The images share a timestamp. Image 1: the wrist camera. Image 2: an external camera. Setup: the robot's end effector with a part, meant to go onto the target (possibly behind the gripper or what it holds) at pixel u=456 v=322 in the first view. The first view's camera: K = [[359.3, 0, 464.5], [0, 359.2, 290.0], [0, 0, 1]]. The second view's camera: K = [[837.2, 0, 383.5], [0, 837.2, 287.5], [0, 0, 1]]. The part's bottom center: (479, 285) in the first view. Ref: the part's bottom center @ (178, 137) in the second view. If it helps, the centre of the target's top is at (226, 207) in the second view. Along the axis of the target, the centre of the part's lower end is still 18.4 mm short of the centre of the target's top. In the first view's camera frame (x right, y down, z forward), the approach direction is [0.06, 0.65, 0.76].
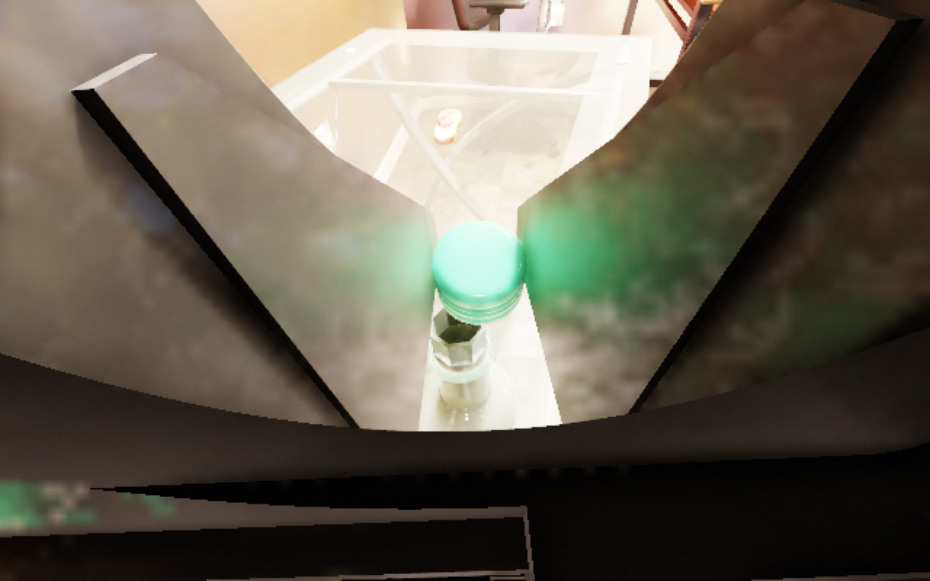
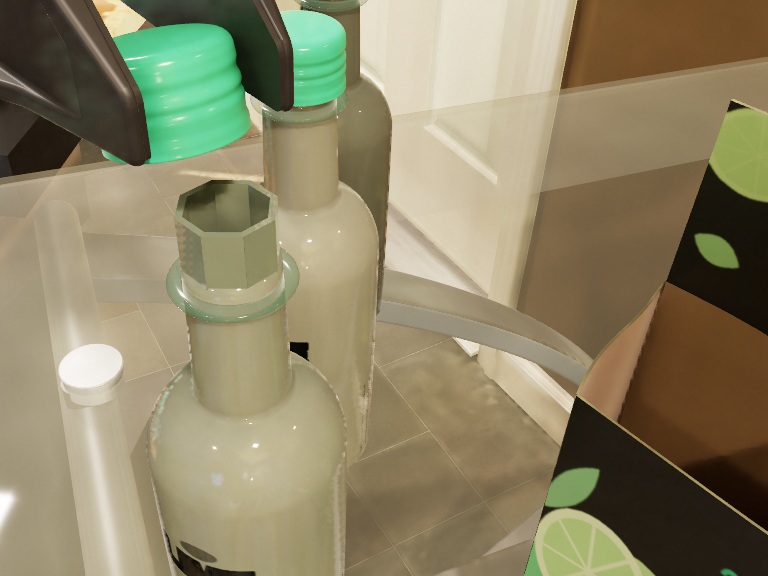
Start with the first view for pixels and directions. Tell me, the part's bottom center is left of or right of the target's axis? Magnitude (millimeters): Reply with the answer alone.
Right, 8.4 mm
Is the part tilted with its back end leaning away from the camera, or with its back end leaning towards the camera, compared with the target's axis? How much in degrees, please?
Towards, 14.5 degrees
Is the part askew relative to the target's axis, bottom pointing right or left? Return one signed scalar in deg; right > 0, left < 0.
0.9
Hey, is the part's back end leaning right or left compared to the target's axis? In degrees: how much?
Left, 0.9 degrees
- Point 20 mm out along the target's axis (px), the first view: (451, 283)
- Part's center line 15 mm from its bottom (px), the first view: (478, 259)
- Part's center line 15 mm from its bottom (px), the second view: (155, 49)
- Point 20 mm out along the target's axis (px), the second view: (218, 113)
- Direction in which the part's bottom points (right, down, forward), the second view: [0.12, 0.86, 0.49]
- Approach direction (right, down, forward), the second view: [-0.04, 0.76, 0.65]
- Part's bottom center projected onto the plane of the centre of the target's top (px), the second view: (189, 224)
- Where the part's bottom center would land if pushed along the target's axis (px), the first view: (481, 320)
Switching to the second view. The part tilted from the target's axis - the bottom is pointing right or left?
Right
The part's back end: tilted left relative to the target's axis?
Yes
